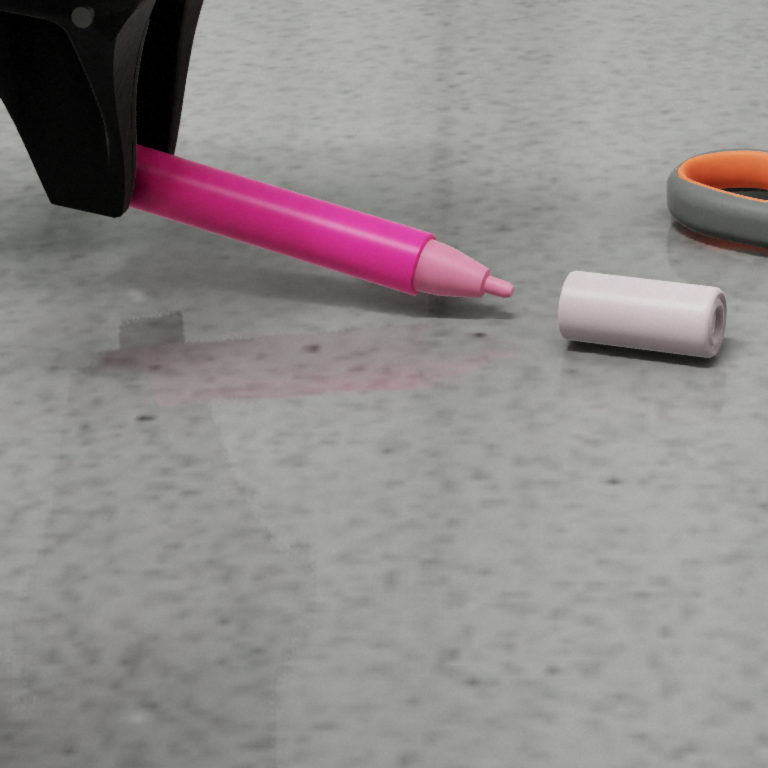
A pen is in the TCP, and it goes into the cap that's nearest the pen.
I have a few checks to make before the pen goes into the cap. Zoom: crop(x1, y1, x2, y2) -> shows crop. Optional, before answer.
crop(380, 170, 650, 440)
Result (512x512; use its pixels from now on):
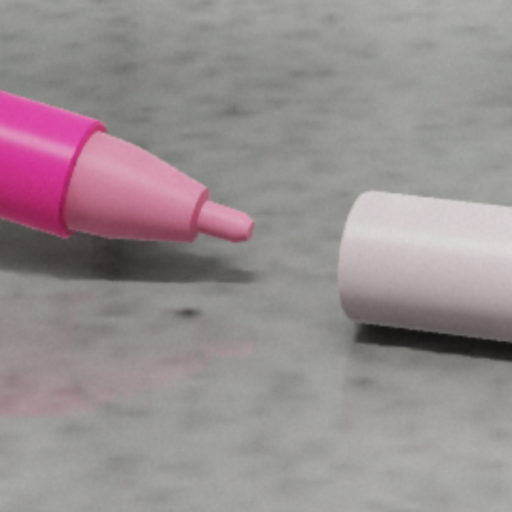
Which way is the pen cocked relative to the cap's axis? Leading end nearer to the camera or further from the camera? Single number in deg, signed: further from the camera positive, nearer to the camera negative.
6
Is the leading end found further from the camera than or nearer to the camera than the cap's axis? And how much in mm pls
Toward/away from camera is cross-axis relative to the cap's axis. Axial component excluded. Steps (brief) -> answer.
Leading end at x=250, y=231, cap at x=360, y=256
Gap along the axis ≈ 16.9 mm
Pushed straight in, it lands at x=377, y=246
Its miss has a component of 15.7 px further from the camera
Scale that way ≈ 2.62 px/mm
Offset = 15.7 / 2.62 = 6.0 mm
So: further, 6.0 mm
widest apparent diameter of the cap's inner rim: 117 px
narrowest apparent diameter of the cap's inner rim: 38 px
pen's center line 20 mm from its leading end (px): x=103, y=186
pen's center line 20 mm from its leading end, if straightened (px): x=104, y=213
